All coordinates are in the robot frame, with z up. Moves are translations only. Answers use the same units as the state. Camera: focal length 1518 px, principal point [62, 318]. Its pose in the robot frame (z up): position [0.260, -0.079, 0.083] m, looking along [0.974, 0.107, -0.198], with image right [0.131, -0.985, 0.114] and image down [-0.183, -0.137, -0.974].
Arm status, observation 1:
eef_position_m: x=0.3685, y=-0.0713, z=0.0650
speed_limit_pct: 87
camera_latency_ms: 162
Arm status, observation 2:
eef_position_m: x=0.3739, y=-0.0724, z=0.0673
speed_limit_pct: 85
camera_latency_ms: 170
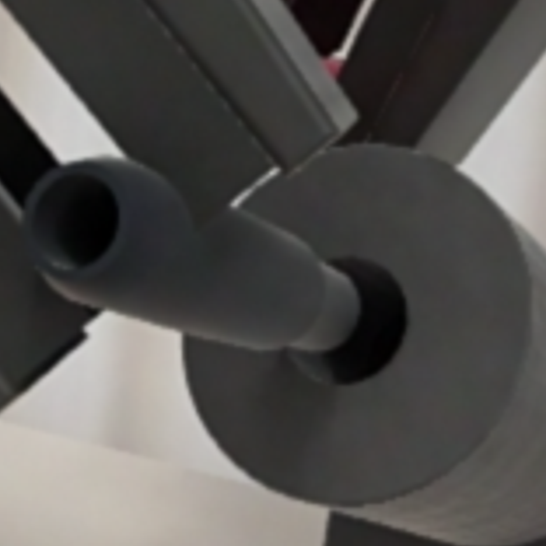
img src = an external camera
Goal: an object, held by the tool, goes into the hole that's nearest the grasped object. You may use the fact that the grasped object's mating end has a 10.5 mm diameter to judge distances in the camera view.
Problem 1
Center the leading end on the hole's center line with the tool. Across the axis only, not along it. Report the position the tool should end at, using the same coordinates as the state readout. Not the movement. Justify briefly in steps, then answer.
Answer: Now at x=0.3739, y=-0.0724, z=0.0673
Move by x=-0.0003, y=-0.0006, z=0.0001
x: 0.3739 - 0.0003 = 0.3736
y: -0.0724 - 0.0006 = -0.0730
z: 0.0673 + 0.0001 = 0.0674
=> x=0.3736, y=-0.0730, z=0.0674

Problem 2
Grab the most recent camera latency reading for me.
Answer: 170 ms

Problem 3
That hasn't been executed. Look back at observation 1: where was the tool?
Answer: x=0.3685, y=-0.0713, z=0.0650
